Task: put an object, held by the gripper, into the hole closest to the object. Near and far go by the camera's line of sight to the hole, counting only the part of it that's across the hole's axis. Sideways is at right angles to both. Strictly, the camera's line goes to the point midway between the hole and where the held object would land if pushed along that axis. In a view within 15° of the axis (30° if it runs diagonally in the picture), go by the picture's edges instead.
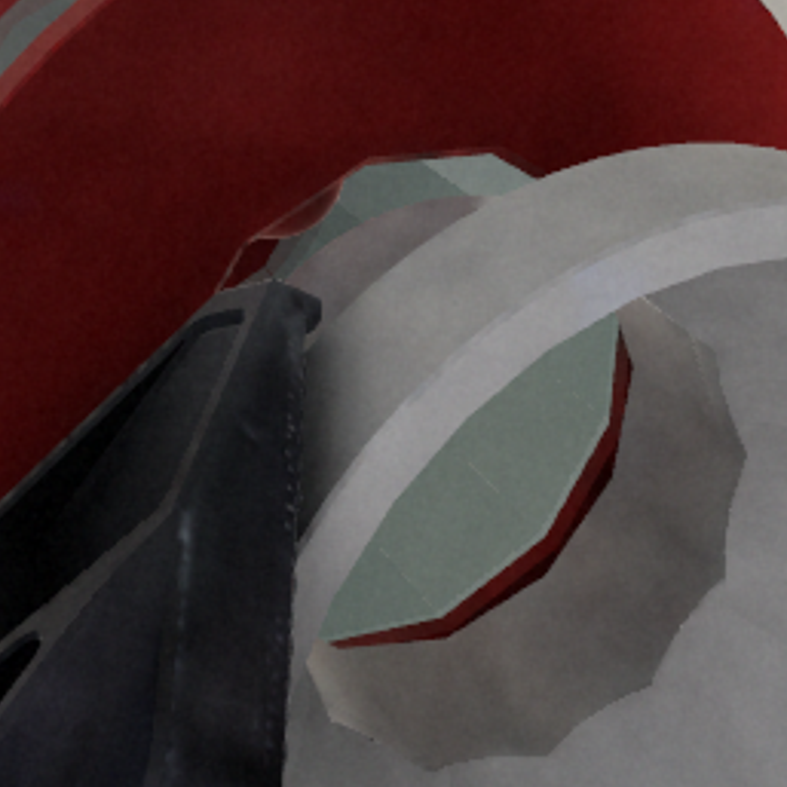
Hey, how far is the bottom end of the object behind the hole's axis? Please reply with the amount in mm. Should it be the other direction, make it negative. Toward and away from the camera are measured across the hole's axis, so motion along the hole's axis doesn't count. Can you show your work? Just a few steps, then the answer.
Leading end at [431, 430], hole at [415, 413]
Gap along the axis ≈ 7.5 mm
Pushed straight in, it lands at [388, 388]
Its miss has a component of 37.1 px toward the viewer
Scale that way ≈ 10.06 px/mm
Offset = 37.1 / 10.06 = 3.7 mm
Answer: -3.7

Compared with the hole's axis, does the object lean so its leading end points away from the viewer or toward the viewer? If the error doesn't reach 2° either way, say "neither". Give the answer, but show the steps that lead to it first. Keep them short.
If it were straight, the object would be seen about 38° from end-on
It's seen about 37° from end-on
Its rear end leans 38 - 37 = 1° toward the viewer, so its leading end points away from the viewer
Answer: neither

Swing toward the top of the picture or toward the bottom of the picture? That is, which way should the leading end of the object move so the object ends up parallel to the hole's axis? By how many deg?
1° down

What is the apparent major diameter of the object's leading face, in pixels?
515

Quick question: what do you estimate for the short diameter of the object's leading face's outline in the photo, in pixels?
408
